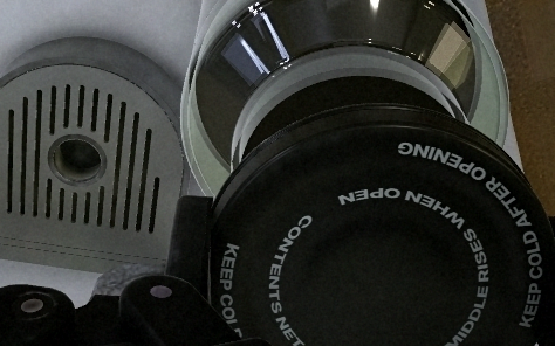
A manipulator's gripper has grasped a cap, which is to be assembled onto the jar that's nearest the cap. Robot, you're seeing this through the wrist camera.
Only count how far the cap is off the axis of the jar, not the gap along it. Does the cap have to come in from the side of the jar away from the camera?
No
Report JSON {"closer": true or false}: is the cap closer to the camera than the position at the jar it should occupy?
{"closer": true}
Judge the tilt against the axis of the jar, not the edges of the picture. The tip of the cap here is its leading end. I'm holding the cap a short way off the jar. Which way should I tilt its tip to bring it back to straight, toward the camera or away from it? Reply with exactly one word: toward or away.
toward
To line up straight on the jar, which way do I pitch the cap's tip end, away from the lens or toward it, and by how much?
Toward the lens, 6°
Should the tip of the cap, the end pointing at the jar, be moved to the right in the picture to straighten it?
Yes
